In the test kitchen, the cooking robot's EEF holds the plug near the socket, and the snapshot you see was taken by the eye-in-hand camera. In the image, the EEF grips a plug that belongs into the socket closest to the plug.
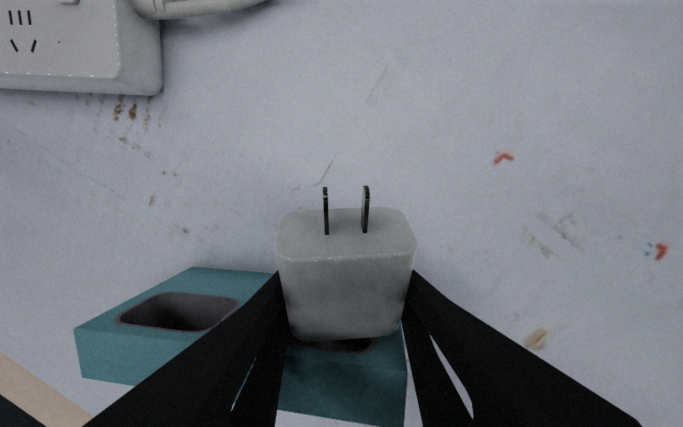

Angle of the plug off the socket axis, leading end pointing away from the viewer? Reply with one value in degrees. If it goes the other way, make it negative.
24
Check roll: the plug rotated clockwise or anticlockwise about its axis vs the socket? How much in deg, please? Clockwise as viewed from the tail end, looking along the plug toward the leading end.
anticlockwise, 13 degrees
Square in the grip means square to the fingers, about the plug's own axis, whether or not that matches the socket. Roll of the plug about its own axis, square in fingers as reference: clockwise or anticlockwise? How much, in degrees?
anticlockwise, 3 degrees
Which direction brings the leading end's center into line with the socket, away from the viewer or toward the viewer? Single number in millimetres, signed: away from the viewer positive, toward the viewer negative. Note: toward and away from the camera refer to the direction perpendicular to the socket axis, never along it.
0.8
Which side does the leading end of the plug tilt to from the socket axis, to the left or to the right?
right
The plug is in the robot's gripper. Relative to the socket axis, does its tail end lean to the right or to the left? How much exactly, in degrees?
left, 2 degrees
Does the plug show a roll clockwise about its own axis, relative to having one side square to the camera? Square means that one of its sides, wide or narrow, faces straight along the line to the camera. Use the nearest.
no
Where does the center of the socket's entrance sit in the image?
(319, 324)
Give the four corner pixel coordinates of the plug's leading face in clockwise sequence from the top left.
(295, 290), (388, 285), (402, 337), (289, 345)
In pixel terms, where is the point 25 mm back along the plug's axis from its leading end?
(344, 274)
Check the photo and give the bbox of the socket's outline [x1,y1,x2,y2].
[254, 303, 373, 354]
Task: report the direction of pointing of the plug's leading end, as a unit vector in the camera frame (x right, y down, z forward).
[0.00, 0.82, 0.57]
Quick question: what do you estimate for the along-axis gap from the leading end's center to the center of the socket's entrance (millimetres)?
7.1 mm
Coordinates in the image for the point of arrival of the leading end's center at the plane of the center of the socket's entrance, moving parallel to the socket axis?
(343, 326)
